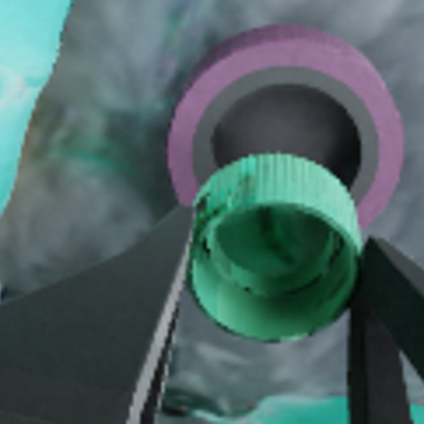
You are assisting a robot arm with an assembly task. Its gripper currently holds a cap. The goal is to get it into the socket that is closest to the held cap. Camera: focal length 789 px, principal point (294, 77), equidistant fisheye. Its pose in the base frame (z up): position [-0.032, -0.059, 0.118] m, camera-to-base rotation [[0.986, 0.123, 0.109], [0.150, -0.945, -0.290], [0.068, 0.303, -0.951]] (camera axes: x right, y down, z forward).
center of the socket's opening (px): (285, 156)
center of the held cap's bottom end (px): (272, 224)
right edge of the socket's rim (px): (361, 147)
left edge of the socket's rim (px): (209, 164)
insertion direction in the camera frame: [-0.07, -0.30, 0.95]
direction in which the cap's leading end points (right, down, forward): [-0.04, -0.37, 0.93]
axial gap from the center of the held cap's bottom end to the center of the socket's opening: 27.8 mm
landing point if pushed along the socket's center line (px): (267, 164)

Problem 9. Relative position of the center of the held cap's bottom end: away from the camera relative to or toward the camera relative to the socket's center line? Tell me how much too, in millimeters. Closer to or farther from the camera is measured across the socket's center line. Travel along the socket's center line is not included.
away, 1.6 mm

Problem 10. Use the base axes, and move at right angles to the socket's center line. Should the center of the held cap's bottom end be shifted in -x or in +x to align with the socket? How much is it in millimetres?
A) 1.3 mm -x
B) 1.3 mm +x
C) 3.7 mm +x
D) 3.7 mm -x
C

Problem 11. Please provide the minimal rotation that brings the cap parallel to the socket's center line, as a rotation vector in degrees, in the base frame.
[-4, 1, 0]

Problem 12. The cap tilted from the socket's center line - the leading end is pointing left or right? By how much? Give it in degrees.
right, 2°

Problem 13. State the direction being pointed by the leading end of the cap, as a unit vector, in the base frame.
[0.02, 0.07, -1.00]
